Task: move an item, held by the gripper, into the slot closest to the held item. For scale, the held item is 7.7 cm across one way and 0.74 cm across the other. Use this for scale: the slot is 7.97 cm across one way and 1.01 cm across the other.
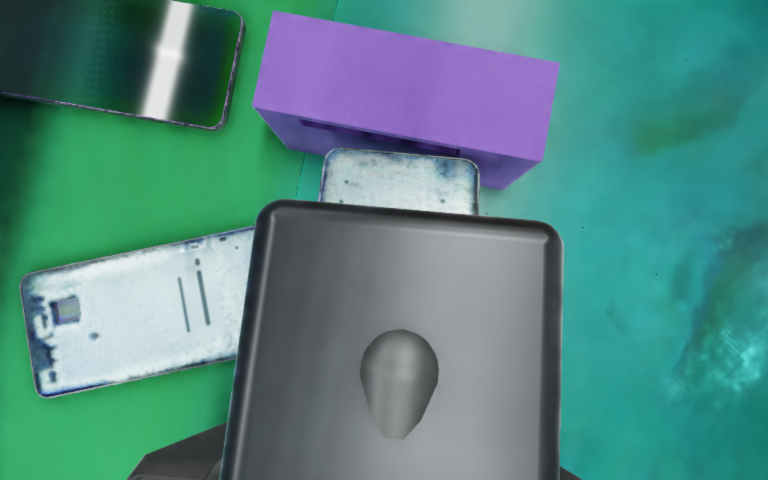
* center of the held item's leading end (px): x=402, y=156
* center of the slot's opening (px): x=379, y=137
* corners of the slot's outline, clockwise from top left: x=298, y=118, x=460, y=149, x=457, y=155, x=302, y=125
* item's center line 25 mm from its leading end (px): x=398, y=201
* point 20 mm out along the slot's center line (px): x=371, y=176
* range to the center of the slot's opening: 23.4 cm
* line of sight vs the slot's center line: 74°
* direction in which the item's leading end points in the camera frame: [0.09, -0.94, 0.33]
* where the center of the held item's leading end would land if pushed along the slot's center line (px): x=404, y=145
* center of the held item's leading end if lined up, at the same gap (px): x=377, y=147
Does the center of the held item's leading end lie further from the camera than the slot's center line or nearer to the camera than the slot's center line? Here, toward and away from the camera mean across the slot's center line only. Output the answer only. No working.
further
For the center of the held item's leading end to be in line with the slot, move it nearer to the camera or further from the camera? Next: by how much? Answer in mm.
nearer, 5.8 mm
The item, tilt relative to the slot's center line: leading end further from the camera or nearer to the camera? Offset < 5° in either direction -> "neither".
further
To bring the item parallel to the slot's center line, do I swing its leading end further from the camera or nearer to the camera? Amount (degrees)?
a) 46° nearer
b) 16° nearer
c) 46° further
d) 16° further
b
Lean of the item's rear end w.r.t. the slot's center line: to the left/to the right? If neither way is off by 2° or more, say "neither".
right
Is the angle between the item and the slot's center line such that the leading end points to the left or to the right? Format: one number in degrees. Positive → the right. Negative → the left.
-5
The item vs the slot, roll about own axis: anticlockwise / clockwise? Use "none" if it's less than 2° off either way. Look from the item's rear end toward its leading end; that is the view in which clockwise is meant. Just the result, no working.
none
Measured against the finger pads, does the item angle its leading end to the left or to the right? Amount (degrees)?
0°
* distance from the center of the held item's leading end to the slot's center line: 14.4 mm
